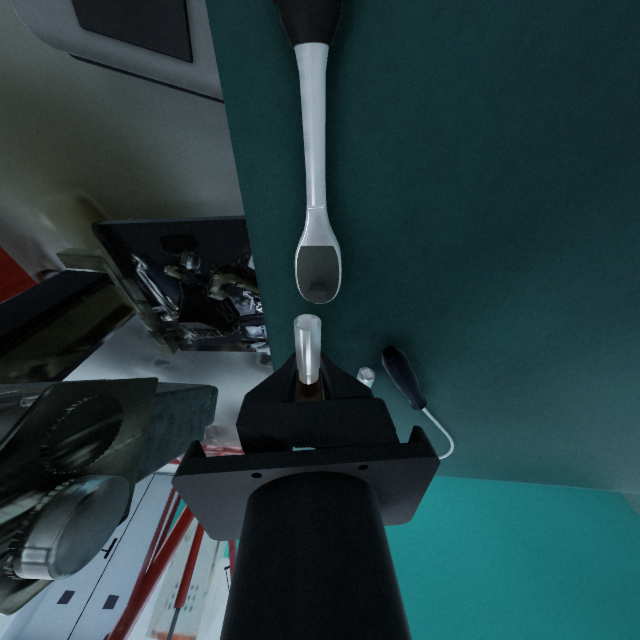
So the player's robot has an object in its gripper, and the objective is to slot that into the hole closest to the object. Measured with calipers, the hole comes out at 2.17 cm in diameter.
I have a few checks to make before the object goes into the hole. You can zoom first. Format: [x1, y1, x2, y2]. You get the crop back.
[240, 300, 350, 410]
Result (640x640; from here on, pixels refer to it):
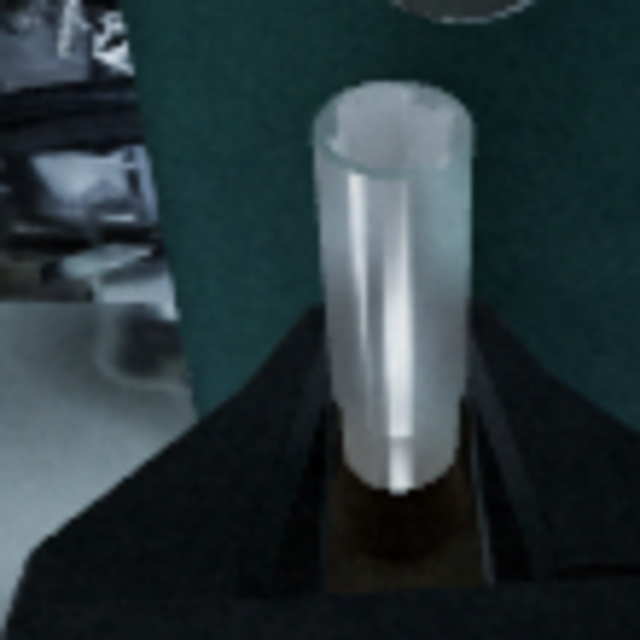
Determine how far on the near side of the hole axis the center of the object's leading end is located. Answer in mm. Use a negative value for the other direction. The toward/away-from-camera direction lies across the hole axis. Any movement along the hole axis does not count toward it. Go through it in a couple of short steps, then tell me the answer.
Leading end at (400, 446), hole at (399, 496)
Gap along the axis ≈ 1.0 mm
Pushed straight in, it lands at (400, 449)
Its miss has a component of 47.0 px to the far side
Scale that way ≈ 5.65 px/mm
Offset = 47.0 / 5.65 = 8.3 mm
=> -8.3
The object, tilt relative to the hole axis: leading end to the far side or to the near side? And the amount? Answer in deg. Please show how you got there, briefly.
Leading end at (400, 446)
50 mm back along its center line: (394, 210)
If it were straight, that would be at (397, 234)
The difference has a component of 24.7 px to the far side
At about 5.52 px/mm, that's 24.7 / 5.52 = 4.5 mm
Its tail end leans asin(4.5 / 50) = 5° that way, so its leading end points to the near side
=> 5° to the near side
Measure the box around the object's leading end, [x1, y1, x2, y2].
[344, 401, 456, 494]
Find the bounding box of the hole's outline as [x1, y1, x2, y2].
[328, 436, 469, 562]
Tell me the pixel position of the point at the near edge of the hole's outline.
(400, 563)
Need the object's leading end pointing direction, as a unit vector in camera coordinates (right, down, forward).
[-0.02, 0.80, 0.60]
